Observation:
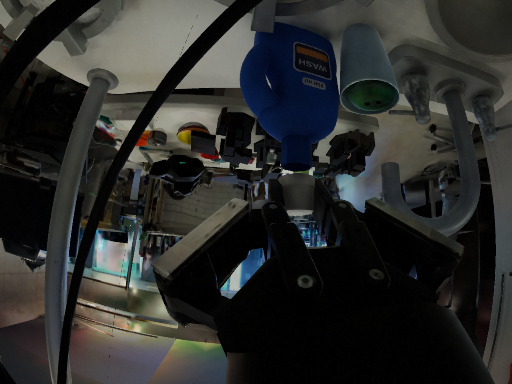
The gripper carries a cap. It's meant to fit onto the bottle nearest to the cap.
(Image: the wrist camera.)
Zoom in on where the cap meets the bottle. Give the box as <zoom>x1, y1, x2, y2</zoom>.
<zoom>240, 140, 340, 240</zoom>
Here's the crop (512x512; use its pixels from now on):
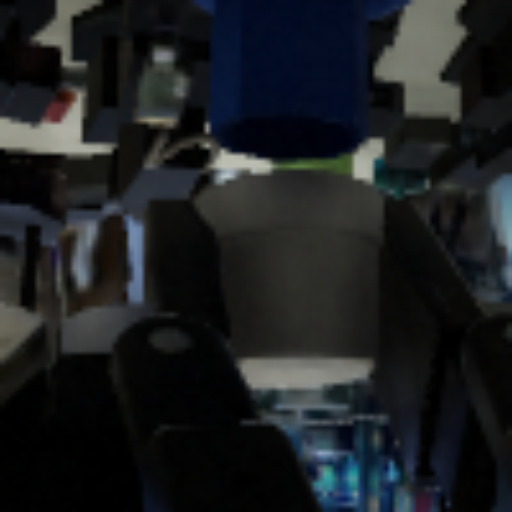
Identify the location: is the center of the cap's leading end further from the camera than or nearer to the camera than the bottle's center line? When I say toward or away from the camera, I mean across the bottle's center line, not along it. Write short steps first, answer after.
Leading end at (286, 203), bottle at (288, 137)
Gap along the axis ≈ 5.5 mm
Pushed straight on, it lands at (287, 163)
Its miss has a component of 25.5 px further from the camera
Scale that way ≈ 2.5 px/mm
Offset = 25.5 / 2.5 = 10.2 mm
Final answer: Further
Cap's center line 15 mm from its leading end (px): (292, 312)
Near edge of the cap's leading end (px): (287, 168)
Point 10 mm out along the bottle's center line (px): (286, 214)
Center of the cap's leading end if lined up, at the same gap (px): (287, 179)
